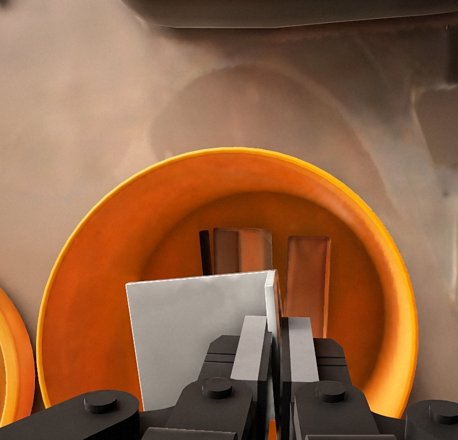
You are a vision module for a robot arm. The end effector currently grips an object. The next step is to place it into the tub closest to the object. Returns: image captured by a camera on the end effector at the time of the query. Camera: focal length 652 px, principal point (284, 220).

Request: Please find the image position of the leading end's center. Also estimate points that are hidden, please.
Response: (211, 349)
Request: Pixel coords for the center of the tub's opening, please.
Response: (225, 338)
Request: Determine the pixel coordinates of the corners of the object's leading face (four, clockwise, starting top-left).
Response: (127, 283), (277, 265), (294, 416), (144, 433)
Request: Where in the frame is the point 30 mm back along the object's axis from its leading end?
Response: (193, 375)
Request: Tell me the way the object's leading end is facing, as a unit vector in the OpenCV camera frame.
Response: [0.01, 0.00, 1.00]
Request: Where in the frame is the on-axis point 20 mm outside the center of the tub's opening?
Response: (211, 346)
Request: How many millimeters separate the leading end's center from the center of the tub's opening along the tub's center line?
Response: Hard to tell when looking along the axis: roughly 6 to 27 mm. A look from the side would settle it.
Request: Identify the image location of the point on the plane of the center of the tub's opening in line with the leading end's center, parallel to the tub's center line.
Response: (223, 341)
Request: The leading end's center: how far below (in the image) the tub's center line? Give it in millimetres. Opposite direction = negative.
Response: 1.0
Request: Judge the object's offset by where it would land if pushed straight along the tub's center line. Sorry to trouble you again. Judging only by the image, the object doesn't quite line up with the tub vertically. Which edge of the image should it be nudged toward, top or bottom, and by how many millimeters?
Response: Top, 1.0 mm
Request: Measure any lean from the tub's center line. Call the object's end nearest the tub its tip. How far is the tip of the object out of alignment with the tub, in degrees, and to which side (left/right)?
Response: 4 degrees, left
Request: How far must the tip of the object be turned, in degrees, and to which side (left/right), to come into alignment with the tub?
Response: 4 degrees, right
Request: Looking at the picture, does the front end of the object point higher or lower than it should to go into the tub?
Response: higher
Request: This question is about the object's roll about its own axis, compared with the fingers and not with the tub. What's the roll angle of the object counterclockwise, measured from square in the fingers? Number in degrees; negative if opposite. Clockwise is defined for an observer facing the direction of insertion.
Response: 9
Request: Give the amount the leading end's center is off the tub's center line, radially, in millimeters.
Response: 1.2 mm
